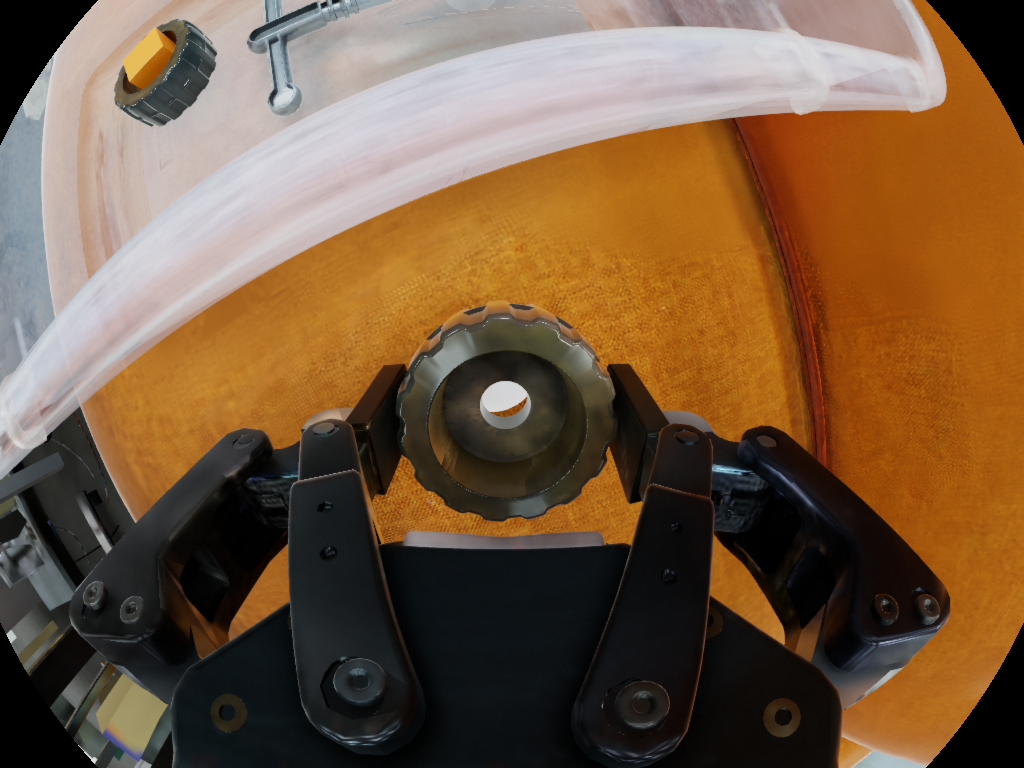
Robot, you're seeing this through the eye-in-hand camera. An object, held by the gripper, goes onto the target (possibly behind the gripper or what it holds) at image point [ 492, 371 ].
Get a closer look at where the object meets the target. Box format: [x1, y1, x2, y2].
[390, 230, 690, 530]
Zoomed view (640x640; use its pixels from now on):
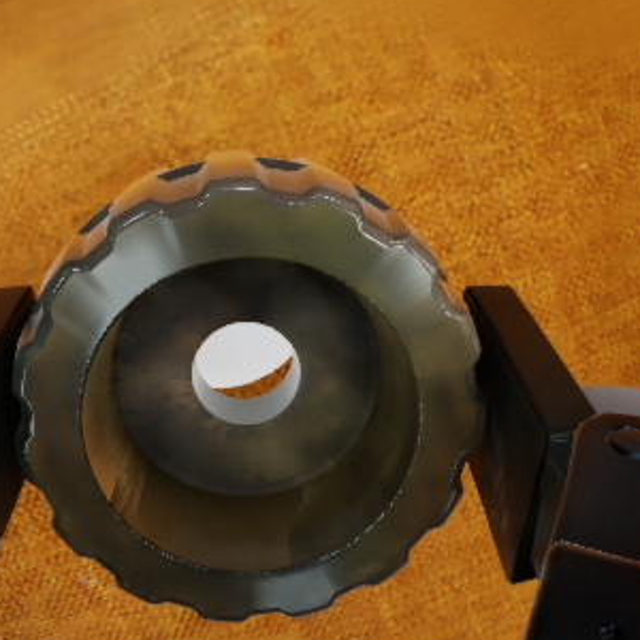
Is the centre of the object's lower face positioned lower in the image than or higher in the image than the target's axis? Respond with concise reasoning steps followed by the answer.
Leading end at [243, 350], target at [218, 302]
Gap along the axis ≈ 2.6 mm
Pushed straight on, it lands at [242, 346]
Its miss has a component of 44.3 px toward the bottom of the picture
Scale that way ≈ 6.29 px/mm
Offset = 44.3 / 6.29 = 7.0 mm
Final answer: Lower
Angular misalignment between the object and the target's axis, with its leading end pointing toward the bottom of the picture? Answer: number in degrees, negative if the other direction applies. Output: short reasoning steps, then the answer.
Leading end at [243, 350]
30 mm back along its center line: [251, 422]
If it were straight, that would be at [256, 409]
The difference has a component of 13.2 px toward the bottom of the picture
At about 7.97 px/mm, that's 13.2 / 7.97 = 1.7 mm
Its back end leans asin(1.7 / 30) = 3° that way, so its leading end points toward the top of the picture
Final answer: -3
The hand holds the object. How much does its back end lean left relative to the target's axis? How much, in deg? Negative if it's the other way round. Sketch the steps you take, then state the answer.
Leading end at [243, 350]
30 mm back along its center line: [251, 422]
If it were straight, that would be at [256, 409]
The difference has a component of 5.7 px left
At about 8.39 px/mm, that's 5.7 / 8.39 = 0.7 mm
Its back end leans asin(0.7 / 30) = 1° that way, so its leading end points right
Final answer: +1
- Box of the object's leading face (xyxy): [48, 149, 438, 524]
